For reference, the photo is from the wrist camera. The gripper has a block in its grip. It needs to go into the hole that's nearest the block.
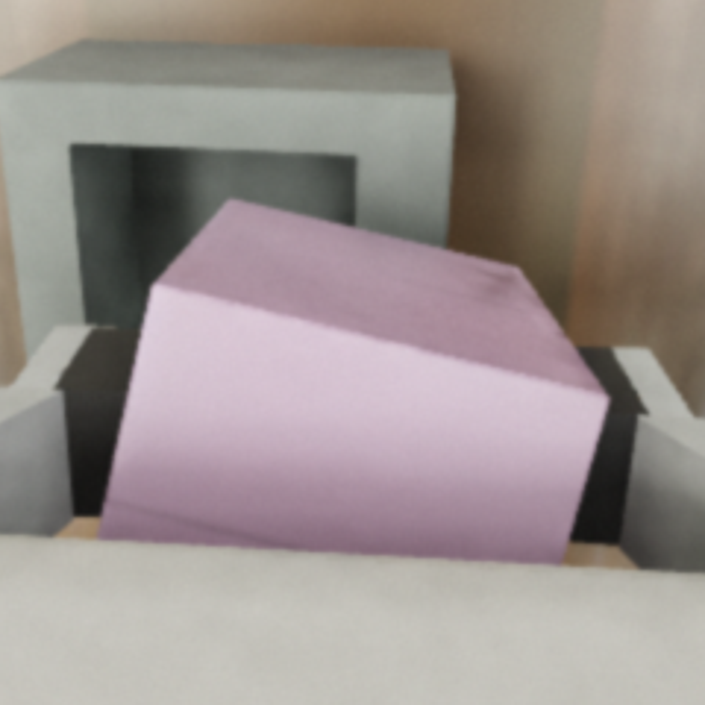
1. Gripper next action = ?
Tilt the block's rear end 12.1° away from the viewer, pivoting on its leading end. Twist it 11.9° anticlockwise, as seen from its rear end. Shift the block 25.5 mm to the left and 2.8 mm toward the viewer. Then guide it straight in.
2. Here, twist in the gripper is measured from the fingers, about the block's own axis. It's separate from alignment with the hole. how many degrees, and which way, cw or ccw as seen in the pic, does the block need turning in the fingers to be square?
11.9° ccw
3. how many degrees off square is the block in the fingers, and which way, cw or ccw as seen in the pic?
11.9° cw
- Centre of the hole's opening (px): (214, 282)
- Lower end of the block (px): (338, 372)
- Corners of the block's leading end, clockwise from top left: (229, 196), (519, 266), (445, 542), (167, 471)
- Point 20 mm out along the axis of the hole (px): (183, 343)
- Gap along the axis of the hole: 9.8 mm
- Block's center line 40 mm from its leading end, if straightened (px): (307, 563)
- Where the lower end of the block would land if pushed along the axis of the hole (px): (344, 340)
